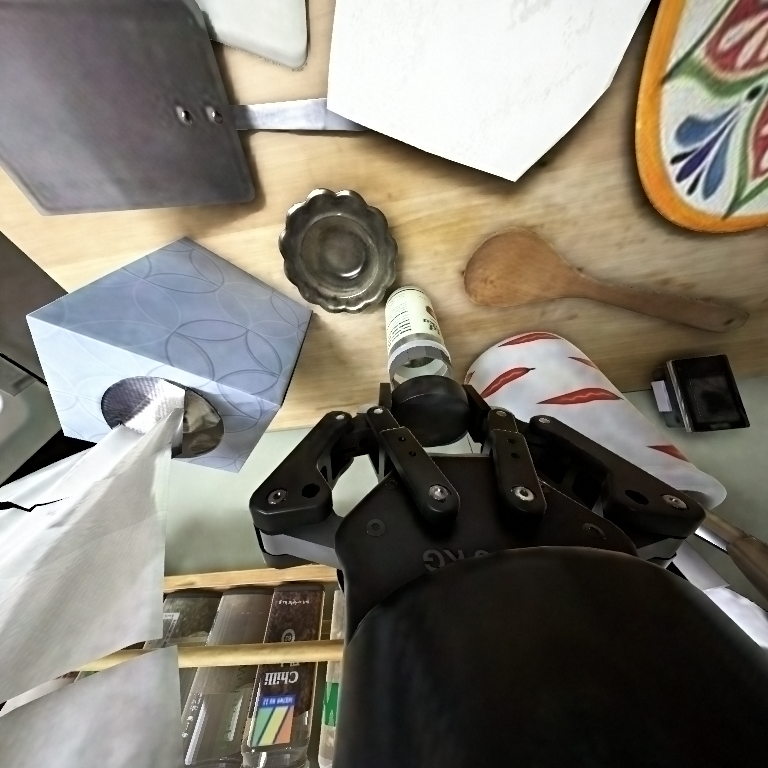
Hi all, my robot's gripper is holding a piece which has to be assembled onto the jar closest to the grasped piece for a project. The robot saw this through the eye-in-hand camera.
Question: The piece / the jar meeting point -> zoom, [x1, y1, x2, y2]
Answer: [360, 330, 480, 450]
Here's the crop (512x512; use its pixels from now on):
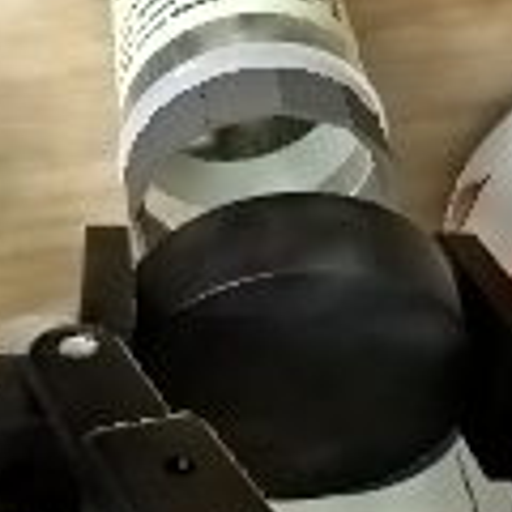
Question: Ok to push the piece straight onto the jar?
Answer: Not yet. Tilt the piece's tail end 4° further from the camera, pivoting on its leading end. Then push it straight on.
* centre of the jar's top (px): (263, 213)
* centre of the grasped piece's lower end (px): (282, 320)
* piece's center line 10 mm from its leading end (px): (291, 370)
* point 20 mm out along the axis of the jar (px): (280, 303)
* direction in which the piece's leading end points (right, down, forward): [0.00, -0.66, 0.75]
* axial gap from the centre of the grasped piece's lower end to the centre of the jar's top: 23.5 mm
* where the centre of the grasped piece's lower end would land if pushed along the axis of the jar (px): (261, 213)
